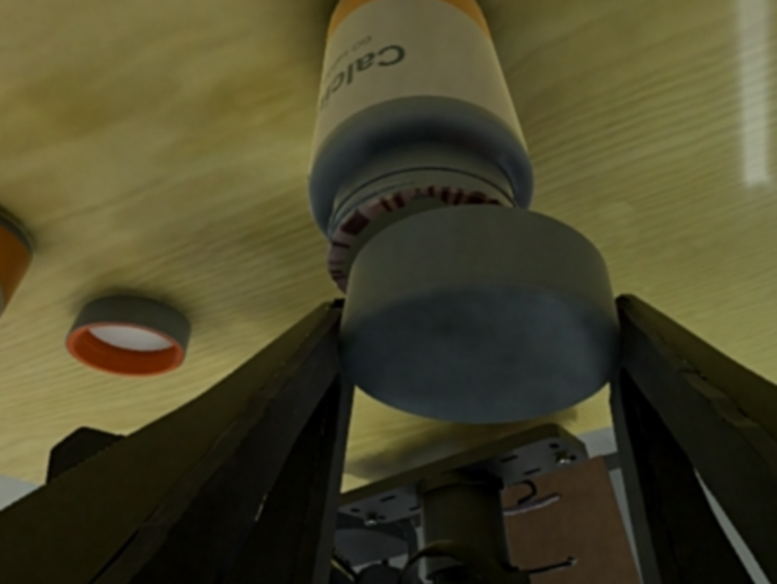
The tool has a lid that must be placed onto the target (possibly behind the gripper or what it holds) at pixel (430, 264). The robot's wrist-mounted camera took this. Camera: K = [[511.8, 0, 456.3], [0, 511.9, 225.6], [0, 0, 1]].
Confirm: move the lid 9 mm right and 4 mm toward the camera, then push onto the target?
No. That move goes the wrong way. Swing the lid's back end 7.4 deg right, pivoting on its leading end. Shift the lid 9 mm left and 4 mm toward the camera. Then slide it straight on.
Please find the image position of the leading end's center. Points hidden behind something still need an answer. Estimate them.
(478, 294)
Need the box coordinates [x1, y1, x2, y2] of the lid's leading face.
[350, 203, 609, 357]
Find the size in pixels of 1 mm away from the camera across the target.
3.2
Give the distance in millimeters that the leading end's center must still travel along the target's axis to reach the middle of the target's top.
6 mm
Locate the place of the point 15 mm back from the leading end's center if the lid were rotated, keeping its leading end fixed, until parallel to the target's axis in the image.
(489, 362)
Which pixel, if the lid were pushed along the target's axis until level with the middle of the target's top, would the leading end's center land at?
(474, 270)
